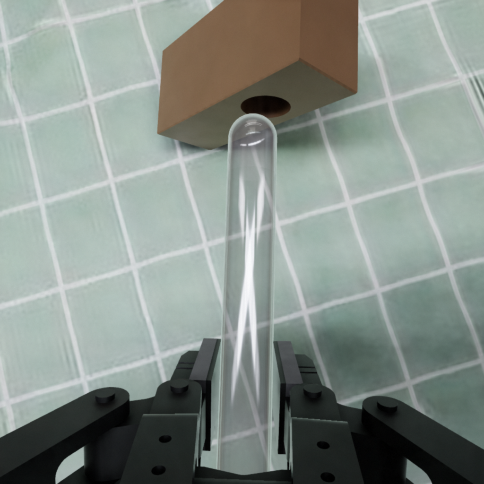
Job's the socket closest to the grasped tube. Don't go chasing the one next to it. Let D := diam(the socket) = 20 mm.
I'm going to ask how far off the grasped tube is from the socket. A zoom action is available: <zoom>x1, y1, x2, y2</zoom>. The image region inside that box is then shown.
<zoom>130, 30, 400, 300</zoom>
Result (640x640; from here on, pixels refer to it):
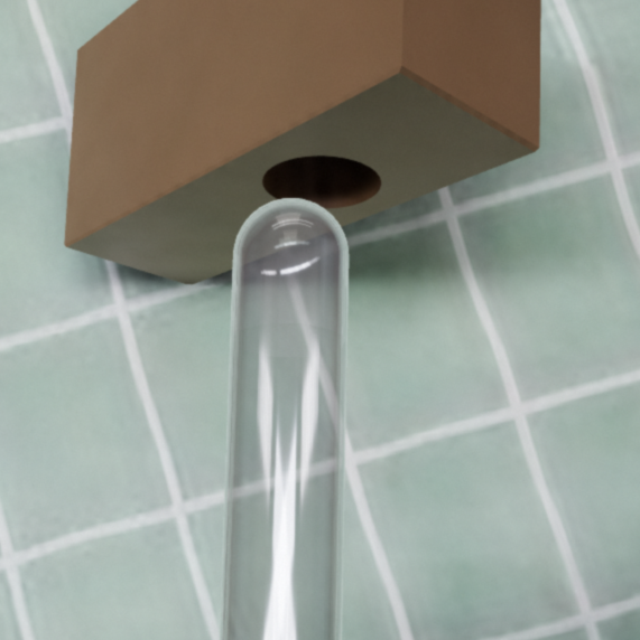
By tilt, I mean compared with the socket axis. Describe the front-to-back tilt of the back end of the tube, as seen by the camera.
Leaning toward the camera
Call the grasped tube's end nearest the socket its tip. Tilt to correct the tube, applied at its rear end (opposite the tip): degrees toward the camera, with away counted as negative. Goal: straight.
-2°
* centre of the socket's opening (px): (321, 183)
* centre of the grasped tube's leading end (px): (292, 203)
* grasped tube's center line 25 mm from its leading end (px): (288, 346)
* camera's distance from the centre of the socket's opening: 17.2 cm
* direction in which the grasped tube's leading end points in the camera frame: [0.03, -0.99, 0.14]
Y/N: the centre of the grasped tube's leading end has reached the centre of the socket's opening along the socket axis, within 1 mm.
no
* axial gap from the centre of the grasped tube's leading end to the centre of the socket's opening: 3.8 mm
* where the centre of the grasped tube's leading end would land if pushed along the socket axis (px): (293, 182)
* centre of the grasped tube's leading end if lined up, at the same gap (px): (320, 205)
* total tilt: 2°
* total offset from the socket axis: 4.8 mm
